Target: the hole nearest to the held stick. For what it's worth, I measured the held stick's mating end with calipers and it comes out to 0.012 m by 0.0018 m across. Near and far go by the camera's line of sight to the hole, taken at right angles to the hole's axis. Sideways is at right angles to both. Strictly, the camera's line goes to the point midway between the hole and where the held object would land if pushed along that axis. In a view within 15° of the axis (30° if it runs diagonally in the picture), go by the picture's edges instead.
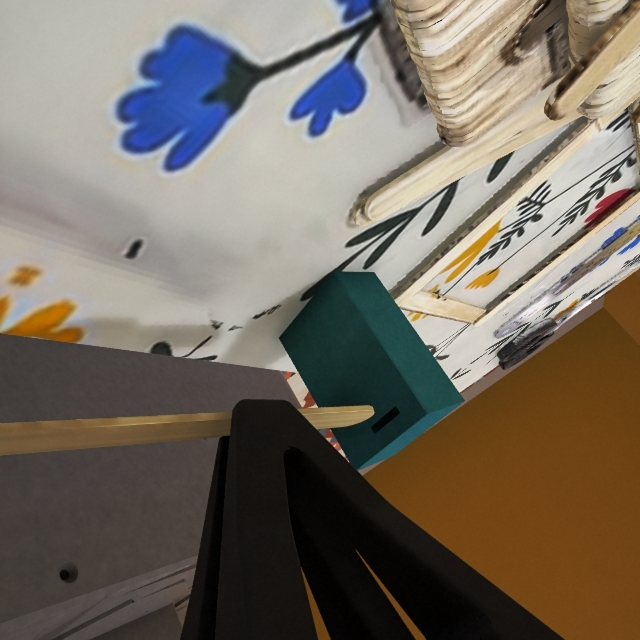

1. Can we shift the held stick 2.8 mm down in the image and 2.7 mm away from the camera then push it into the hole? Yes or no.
No. Swing the held stick's tail end 9° down in the image and 4° towards the camera, pivoting on its leading end. Roll it 8° counterclockwise, as seen from its tail end. Then make that move, and push it straight in.
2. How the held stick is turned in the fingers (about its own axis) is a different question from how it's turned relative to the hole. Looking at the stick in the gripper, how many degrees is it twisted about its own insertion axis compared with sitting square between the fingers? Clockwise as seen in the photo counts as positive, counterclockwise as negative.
11°
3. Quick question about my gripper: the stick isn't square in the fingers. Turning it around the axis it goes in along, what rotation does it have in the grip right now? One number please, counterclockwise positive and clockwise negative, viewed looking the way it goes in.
-11°
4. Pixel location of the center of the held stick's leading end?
x=368, y=415
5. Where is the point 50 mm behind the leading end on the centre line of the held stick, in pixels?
x=212, y=425
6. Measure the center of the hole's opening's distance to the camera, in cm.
16.2 cm
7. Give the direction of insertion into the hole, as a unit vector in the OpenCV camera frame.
[0.69, -0.06, 0.72]
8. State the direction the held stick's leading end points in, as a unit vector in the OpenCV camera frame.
[0.77, 0.07, 0.64]
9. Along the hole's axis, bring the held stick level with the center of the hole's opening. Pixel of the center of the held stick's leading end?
x=388, y=409
